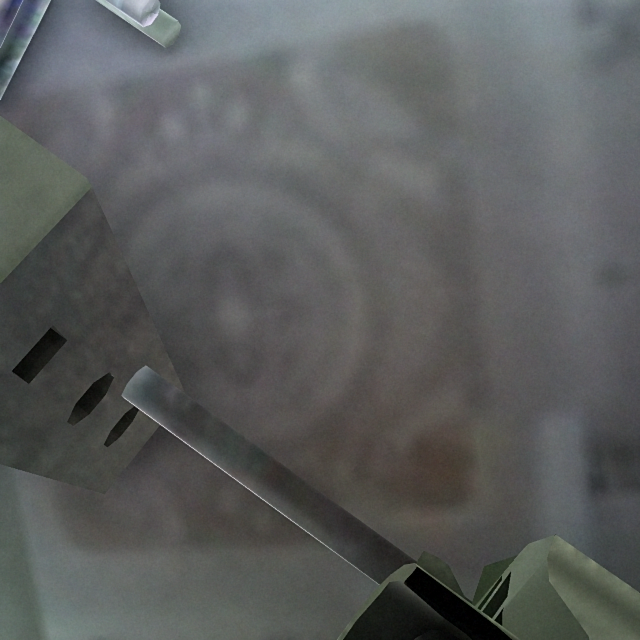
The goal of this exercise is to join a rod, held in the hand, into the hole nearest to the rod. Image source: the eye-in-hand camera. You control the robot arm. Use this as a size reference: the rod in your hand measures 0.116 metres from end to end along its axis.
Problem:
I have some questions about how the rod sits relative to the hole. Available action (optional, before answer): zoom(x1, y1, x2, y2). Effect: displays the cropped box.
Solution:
zoom(50, 230, 370, 550)
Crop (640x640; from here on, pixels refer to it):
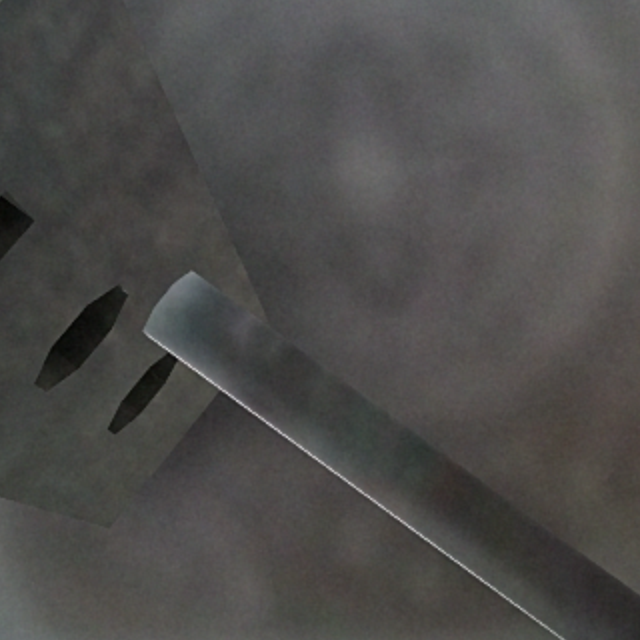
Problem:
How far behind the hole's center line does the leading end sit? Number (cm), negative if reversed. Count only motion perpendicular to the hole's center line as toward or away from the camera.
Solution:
-0.31
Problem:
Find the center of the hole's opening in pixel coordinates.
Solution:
(82,338)
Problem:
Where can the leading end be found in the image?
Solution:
(169,303)
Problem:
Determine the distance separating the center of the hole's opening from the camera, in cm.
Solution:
9.2 cm
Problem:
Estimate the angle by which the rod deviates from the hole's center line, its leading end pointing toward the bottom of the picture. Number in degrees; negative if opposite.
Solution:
1
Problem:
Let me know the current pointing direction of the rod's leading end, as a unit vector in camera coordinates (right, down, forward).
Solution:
[-0.82, -0.57, 0.10]
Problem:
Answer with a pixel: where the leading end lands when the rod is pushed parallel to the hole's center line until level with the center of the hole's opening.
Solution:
(122,267)
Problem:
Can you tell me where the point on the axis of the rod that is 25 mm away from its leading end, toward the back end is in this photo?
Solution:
(513,554)
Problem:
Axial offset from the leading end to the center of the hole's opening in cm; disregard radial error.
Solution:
0.36 cm
